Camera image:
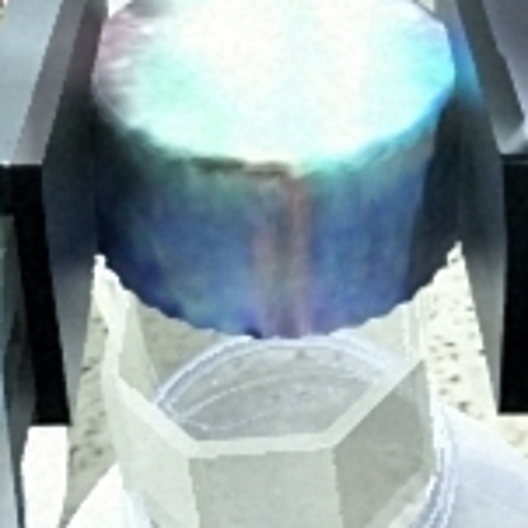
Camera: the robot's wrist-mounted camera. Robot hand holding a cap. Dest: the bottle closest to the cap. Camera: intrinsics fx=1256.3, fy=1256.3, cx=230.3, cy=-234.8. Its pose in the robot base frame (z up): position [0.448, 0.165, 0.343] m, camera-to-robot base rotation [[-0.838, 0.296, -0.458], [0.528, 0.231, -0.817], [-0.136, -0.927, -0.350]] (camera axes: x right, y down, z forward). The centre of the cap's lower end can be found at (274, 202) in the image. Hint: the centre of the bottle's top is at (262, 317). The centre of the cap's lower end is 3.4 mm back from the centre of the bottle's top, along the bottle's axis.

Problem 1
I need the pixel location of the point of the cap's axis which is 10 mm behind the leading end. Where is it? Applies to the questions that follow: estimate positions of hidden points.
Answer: (272, 108)
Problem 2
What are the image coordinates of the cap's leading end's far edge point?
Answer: (255, 96)
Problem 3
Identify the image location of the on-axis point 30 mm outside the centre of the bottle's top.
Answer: (212, 12)
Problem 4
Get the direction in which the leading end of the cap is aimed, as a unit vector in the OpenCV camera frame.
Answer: [0.03, 0.95, 0.32]
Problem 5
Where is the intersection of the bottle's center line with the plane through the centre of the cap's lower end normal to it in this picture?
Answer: (257, 286)
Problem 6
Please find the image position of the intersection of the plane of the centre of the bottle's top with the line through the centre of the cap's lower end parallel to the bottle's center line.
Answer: (278, 231)
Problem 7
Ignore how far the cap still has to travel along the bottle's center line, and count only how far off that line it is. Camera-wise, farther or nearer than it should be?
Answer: Farther
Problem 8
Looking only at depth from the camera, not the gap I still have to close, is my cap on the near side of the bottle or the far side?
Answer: It's on the far side.
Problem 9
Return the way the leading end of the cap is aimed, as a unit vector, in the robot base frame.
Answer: [0.11, -0.03, -0.99]
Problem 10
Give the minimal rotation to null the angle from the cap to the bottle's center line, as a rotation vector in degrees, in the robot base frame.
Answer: [2, 6, 0]
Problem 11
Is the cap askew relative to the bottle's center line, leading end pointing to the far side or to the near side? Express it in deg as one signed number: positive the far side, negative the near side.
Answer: -1
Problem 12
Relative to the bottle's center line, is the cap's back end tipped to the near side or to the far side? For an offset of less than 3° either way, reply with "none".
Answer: none
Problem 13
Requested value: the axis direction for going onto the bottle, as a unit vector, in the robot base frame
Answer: [0.00, 0.00, -1.00]
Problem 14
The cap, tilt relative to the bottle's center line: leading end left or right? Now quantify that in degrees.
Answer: Left, 6°
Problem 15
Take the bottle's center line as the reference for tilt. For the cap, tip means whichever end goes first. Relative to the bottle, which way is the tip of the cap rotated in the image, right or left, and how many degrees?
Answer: Left, 6 degrees
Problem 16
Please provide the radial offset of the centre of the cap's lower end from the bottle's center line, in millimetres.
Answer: 10 mm
